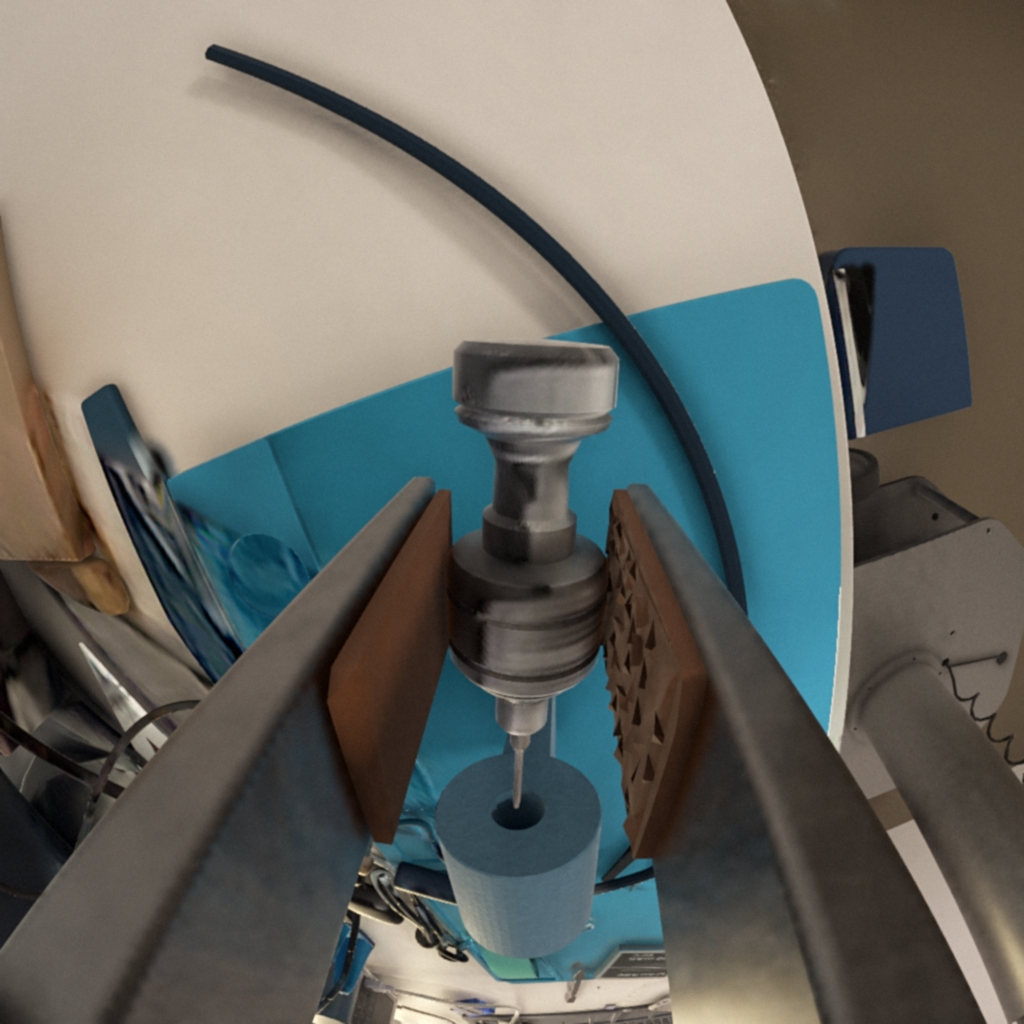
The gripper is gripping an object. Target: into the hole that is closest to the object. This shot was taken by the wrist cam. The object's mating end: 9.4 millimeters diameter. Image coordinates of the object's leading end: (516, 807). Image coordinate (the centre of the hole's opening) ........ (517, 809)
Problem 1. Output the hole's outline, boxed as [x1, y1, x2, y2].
[490, 789, 545, 830]
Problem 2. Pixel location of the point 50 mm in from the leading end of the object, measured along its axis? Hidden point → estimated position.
(526, 614)
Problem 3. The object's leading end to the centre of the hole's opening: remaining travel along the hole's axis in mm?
5.1 mm
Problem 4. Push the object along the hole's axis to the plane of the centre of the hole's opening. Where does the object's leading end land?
(517, 820)
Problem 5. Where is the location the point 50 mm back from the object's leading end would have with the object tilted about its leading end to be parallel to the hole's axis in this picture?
(500, 614)
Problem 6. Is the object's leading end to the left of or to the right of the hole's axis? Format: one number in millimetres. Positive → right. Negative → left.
-0.3
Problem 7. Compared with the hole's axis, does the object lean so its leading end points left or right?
left
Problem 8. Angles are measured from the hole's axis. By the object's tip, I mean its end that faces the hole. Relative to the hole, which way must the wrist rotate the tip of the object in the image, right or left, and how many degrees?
Right, 5 degrees
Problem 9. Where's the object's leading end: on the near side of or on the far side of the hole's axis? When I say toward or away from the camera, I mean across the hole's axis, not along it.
near side
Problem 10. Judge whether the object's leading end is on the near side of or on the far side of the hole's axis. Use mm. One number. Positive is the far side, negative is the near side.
-3.4
